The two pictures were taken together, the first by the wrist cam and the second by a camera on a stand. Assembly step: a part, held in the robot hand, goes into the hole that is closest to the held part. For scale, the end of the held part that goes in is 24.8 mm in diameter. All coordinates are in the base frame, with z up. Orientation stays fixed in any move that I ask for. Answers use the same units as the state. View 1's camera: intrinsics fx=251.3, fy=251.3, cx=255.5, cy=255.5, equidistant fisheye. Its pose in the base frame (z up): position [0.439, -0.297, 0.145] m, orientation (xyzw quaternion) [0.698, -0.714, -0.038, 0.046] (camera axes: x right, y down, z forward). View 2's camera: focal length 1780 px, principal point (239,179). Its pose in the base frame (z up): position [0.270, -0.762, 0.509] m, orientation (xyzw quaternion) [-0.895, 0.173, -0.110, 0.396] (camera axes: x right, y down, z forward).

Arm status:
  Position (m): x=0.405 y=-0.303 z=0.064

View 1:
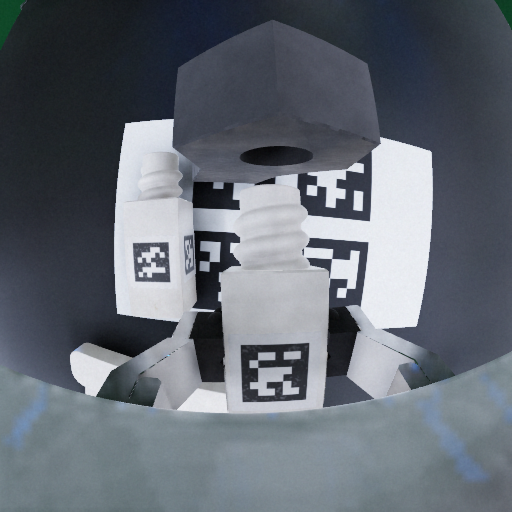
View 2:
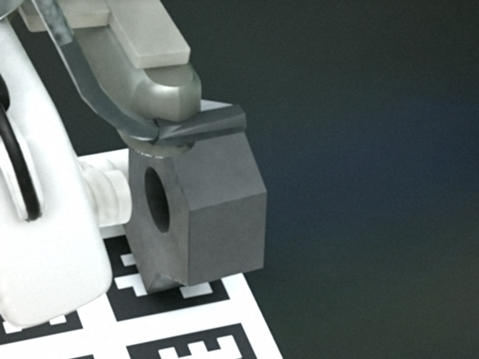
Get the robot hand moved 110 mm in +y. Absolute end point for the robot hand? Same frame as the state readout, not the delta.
x=0.405 y=-0.193 z=0.064
